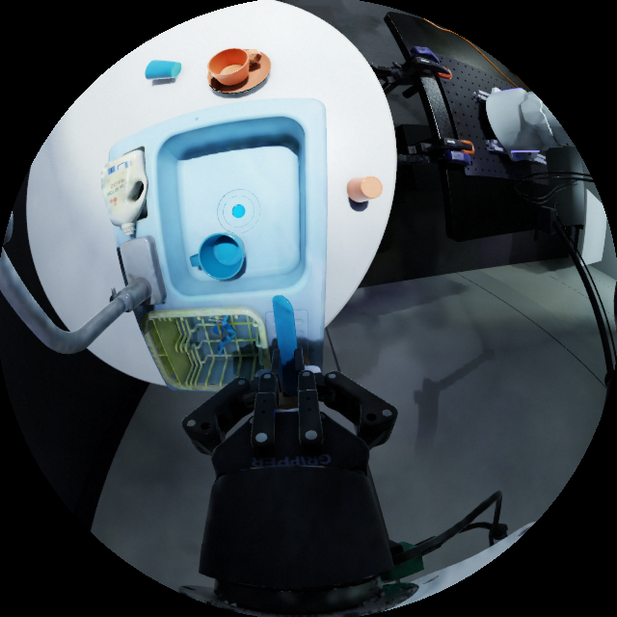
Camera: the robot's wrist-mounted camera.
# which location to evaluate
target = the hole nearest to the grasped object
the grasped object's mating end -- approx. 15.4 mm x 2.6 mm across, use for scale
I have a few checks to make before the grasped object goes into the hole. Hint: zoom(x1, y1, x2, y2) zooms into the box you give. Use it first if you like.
zoom(250, 340, 350, 440)
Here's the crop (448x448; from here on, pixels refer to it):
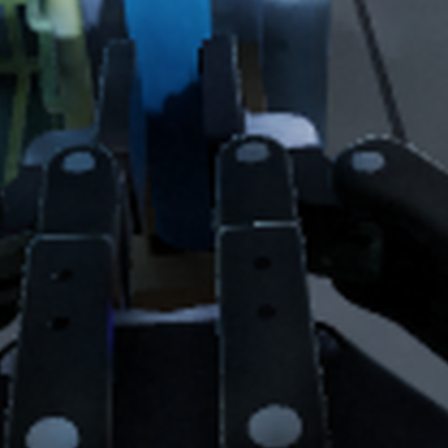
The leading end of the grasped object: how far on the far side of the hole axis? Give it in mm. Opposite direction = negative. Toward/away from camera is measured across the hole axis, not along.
-4.0
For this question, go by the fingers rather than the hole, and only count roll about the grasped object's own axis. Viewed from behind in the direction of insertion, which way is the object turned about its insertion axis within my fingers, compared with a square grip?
Clockwise
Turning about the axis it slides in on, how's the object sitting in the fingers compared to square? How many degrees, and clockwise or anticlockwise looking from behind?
17 degrees clockwise
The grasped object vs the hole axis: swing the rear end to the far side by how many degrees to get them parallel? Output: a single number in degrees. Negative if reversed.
-9
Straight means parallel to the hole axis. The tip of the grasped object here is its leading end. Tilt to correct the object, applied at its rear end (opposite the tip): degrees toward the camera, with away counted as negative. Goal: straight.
9°
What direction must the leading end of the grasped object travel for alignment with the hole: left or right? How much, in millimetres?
0.1 mm left
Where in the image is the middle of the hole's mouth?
(189, 242)
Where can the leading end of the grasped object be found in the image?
(190, 247)
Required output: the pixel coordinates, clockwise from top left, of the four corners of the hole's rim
(147, 234), (230, 228), (232, 249), (147, 256)
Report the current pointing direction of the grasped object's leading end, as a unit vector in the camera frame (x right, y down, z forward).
[0.06, 0.95, 0.30]
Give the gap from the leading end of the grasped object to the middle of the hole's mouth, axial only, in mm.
2.8
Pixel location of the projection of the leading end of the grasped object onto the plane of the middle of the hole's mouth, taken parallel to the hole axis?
(191, 255)
